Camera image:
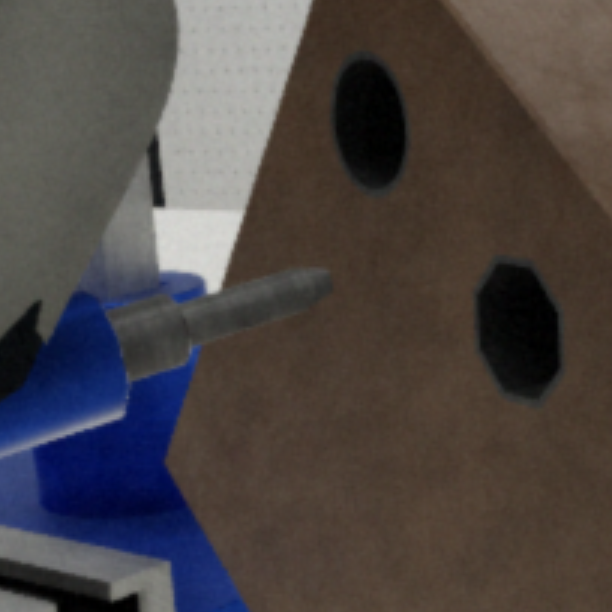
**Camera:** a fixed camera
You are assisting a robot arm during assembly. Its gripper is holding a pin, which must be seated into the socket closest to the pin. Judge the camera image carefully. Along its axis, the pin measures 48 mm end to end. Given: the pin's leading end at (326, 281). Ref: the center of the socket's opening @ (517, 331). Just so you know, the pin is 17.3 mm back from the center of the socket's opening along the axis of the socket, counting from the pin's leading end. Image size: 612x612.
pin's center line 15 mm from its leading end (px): (176, 328)
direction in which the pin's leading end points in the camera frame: [0.87, -0.31, 0.40]
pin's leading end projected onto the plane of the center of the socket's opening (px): (481, 253)
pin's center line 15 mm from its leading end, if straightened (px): (179, 307)

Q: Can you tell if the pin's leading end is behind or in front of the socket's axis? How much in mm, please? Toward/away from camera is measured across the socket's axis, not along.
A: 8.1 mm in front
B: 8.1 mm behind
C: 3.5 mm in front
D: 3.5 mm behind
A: D

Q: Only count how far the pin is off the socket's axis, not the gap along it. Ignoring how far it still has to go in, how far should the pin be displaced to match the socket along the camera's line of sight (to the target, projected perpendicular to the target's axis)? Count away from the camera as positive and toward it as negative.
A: -3.5 mm

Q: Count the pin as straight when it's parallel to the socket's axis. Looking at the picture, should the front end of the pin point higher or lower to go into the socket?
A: lower

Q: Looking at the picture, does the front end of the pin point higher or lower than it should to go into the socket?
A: higher

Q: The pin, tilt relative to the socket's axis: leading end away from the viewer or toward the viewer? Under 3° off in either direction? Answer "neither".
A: toward

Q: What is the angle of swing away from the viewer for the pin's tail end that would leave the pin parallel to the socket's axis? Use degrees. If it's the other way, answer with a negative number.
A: -7

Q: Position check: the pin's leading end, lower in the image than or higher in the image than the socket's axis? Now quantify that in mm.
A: 7.8 mm higher

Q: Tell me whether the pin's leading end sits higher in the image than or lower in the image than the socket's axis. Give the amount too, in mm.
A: 7.8 mm higher
